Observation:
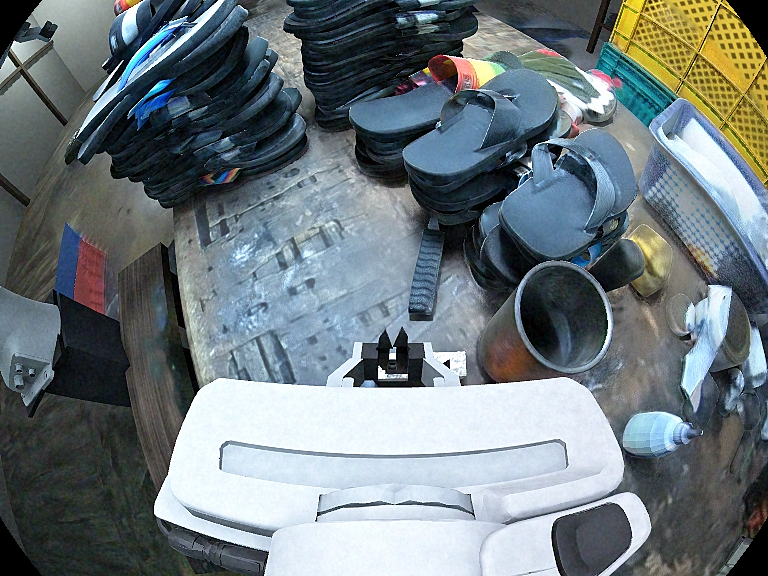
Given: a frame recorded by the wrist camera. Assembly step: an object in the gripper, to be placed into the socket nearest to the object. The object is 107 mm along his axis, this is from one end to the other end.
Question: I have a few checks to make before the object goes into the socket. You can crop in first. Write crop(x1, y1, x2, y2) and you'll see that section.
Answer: crop(330, 310, 430, 410)
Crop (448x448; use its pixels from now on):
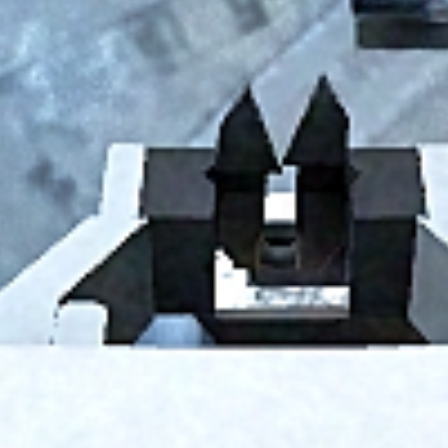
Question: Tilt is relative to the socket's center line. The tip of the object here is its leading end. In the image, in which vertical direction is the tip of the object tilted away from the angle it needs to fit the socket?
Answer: Down
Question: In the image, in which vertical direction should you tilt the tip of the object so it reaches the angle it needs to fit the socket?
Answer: Up
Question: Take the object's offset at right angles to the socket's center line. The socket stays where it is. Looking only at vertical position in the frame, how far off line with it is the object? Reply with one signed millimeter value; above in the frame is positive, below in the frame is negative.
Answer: -2.0 mm
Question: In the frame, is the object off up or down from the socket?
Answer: down
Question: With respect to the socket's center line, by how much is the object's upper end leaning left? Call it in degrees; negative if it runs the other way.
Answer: -3
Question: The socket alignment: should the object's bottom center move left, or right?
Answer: right
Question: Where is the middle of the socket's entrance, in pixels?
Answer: (309,253)
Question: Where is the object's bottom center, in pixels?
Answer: (277,259)
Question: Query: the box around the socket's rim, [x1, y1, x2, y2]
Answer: [249, 221, 370, 285]
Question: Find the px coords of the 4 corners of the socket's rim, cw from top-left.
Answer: (249,223), (369,221), (370,284), (249,285)
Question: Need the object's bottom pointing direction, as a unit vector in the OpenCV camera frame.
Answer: [0.02, 0.43, 0.90]
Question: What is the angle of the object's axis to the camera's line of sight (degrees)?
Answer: 11°
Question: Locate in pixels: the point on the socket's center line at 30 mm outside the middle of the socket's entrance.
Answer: (304,230)
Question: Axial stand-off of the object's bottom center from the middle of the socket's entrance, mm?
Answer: Unclear when looking along the axis: probably 0 to 13 mm. A look from the side would help.
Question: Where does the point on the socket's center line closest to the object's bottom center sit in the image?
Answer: (308,248)
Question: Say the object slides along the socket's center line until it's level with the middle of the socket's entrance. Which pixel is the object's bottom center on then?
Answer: (279,264)
